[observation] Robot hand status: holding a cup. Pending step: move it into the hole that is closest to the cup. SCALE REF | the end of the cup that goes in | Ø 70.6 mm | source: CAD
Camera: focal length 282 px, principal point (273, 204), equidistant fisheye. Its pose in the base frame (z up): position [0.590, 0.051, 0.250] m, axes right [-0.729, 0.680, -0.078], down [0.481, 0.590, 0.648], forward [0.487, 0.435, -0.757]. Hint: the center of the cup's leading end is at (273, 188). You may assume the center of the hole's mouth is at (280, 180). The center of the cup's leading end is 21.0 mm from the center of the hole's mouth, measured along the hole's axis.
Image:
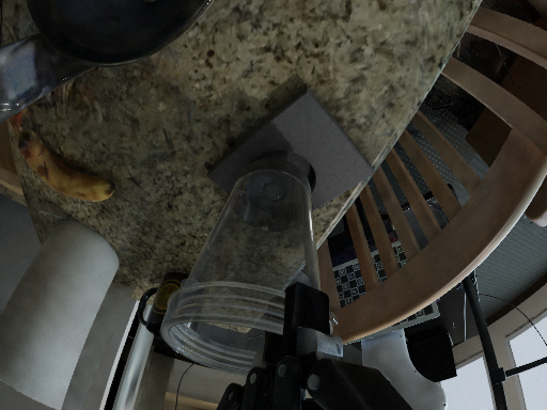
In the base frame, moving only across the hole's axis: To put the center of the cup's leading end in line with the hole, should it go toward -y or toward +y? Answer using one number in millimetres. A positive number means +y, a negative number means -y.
8.1
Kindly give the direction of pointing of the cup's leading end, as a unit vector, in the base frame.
[-0.03, 0.02, -1.00]
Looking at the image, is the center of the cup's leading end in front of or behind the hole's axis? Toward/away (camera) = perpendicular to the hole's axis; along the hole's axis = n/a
In front
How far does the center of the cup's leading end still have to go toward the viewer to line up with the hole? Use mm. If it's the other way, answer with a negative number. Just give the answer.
-5.8
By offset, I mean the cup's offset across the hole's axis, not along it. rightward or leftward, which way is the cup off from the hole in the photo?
leftward
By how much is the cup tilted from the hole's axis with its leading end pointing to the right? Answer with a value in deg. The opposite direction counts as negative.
2
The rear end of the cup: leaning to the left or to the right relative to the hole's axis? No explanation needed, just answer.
Left
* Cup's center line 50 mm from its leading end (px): (266, 225)
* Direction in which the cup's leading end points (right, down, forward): [0.11, -0.65, 0.75]
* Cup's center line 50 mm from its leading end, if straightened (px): (268, 225)
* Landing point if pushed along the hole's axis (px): (275, 175)
